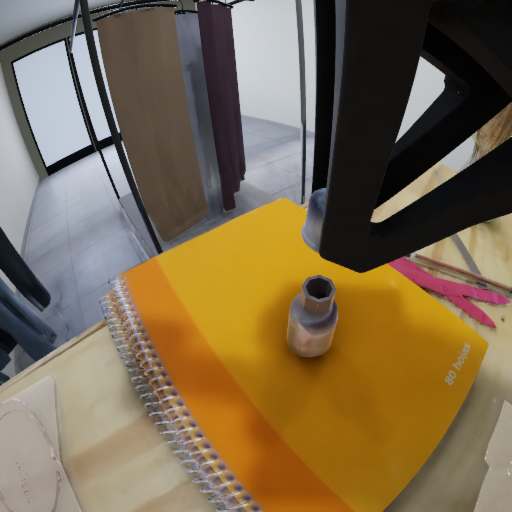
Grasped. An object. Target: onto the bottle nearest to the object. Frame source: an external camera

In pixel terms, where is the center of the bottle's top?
[318, 287]

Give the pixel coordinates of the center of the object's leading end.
[329, 237]

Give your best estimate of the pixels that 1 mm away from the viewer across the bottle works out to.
2.1

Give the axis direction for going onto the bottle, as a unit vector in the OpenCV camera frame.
[0.06, 0.71, 0.70]

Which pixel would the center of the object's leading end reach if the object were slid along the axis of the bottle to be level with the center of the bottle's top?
[320, 287]

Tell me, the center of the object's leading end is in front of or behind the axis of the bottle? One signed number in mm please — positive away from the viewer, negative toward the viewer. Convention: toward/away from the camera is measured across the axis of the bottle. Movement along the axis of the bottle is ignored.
+0.5
